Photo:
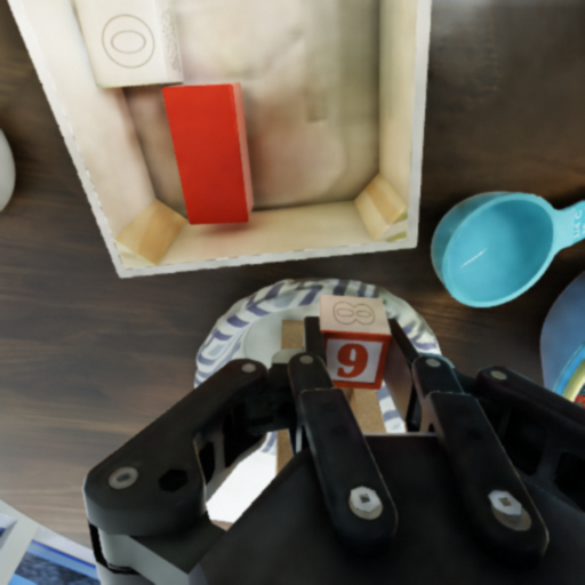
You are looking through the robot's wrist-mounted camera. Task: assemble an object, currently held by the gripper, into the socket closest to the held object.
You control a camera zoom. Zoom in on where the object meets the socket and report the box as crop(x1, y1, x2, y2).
crop(220, 290, 410, 480)
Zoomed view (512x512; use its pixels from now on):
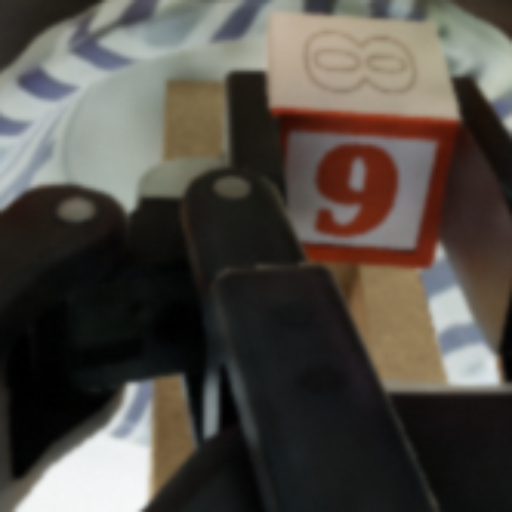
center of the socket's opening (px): [289, 318]
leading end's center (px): [337, 202]
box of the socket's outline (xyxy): [208, 255, 383, 391]
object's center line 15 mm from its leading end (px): [348, 132]
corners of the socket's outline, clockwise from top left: [208, 255], [358, 261], [383, 391], [210, 384]
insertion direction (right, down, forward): [-0.06, 0.86, 0.51]
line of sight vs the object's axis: 49.4°
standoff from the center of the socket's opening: 28 mm
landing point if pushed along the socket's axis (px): [318, 315]
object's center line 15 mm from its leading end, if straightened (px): [349, 133]
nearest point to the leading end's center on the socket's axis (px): [307, 205]

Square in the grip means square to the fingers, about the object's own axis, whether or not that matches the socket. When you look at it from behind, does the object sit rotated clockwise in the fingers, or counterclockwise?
clockwise

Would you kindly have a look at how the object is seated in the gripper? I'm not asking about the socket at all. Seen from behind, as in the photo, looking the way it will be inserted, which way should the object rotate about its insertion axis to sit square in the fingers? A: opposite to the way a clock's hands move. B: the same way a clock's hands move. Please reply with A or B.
A

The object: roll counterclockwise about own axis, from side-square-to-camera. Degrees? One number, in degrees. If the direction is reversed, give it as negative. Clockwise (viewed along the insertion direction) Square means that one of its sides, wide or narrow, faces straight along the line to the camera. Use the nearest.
+9.6

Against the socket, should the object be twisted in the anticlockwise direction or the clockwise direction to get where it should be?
anticlockwise

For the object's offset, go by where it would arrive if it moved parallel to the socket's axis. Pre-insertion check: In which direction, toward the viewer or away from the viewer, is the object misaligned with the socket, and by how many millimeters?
Away from the viewer, 2 mm

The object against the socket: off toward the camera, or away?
away
